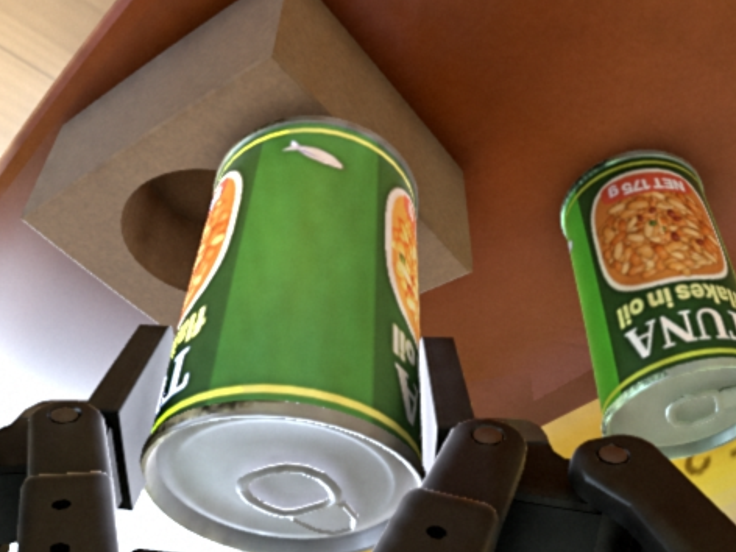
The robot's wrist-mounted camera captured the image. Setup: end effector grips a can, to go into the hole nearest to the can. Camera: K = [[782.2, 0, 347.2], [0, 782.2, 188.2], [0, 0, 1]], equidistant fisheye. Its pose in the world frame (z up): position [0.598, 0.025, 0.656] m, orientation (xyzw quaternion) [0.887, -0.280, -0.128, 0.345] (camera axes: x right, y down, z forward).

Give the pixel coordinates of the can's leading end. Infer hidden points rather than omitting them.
[315, 200]

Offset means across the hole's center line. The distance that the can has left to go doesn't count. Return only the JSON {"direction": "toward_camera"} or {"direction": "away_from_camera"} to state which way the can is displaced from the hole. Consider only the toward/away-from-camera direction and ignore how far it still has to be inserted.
{"direction": "toward_camera"}

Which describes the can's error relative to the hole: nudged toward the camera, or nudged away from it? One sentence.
It's nudged toward the camera.

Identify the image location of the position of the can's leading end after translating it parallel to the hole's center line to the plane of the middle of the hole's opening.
[316, 190]

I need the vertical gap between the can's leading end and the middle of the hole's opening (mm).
4 mm

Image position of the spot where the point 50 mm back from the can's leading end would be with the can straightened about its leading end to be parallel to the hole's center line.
[301, 359]

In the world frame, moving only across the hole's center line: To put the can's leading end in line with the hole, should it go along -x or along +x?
-x

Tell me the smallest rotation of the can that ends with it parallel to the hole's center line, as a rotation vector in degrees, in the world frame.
[5, -3, 0]

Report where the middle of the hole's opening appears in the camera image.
[212, 239]

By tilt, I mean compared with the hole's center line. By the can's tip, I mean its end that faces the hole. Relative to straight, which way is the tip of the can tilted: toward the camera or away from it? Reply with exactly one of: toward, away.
away

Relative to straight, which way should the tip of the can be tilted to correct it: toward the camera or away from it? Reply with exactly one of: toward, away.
toward

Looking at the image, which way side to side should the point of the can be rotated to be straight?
Left

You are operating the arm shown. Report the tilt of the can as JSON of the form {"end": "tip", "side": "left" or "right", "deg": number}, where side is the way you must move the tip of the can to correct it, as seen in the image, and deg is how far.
{"end": "tip", "side": "left", "deg": 2}

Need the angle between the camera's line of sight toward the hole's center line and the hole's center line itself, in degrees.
48°

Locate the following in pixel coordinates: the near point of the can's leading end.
[334, 116]

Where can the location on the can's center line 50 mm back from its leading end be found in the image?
[298, 345]

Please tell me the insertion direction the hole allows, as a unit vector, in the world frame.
[0.00, 0.00, -1.00]

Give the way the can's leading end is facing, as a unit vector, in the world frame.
[-0.05, -0.09, -0.99]
